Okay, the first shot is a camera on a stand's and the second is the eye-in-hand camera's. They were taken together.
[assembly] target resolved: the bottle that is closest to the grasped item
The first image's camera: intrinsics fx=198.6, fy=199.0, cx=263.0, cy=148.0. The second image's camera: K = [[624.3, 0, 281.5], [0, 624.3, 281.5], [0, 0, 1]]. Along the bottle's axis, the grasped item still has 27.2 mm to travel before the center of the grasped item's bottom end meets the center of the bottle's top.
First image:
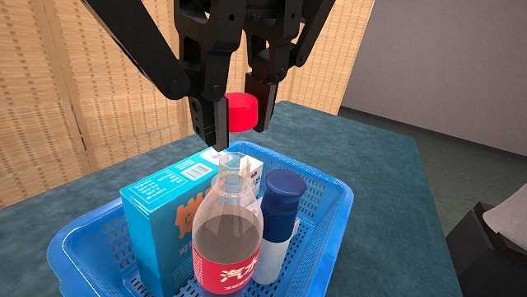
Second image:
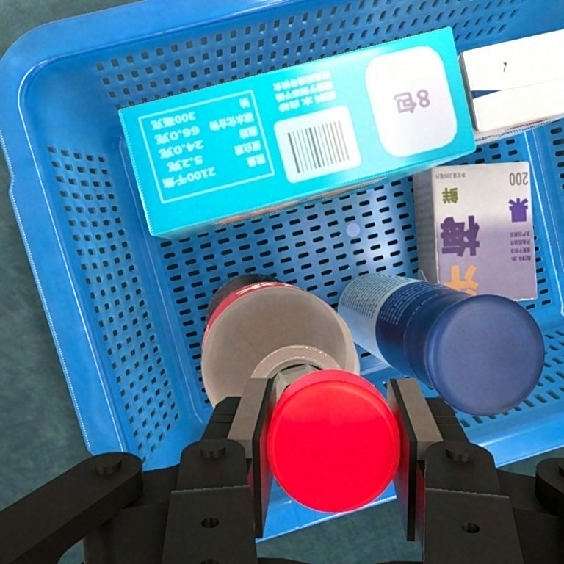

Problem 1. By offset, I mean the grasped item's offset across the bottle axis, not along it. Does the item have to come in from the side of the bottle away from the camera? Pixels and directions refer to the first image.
Yes
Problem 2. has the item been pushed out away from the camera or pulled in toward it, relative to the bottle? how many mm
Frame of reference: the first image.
pushed out away from the camera, 4 mm
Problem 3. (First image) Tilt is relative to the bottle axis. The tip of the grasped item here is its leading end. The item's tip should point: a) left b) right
a
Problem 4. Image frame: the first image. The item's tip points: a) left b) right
b
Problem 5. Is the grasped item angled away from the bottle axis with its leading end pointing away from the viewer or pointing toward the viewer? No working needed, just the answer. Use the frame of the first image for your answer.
Away
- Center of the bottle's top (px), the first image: [235, 159]
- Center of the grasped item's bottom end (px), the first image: [236, 122]
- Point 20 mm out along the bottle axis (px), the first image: [237, 135]
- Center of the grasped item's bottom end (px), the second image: [331, 428]
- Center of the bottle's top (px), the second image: [308, 413]
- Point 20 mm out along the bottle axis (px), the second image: [321, 435]
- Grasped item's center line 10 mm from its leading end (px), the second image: [332, 440]
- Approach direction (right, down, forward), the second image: [-0.12, -0.06, 0.99]
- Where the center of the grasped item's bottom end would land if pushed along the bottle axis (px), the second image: [312, 400]
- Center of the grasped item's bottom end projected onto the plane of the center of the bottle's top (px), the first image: [233, 156]
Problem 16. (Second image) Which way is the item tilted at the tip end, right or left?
Right
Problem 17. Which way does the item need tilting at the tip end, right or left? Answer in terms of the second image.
Left
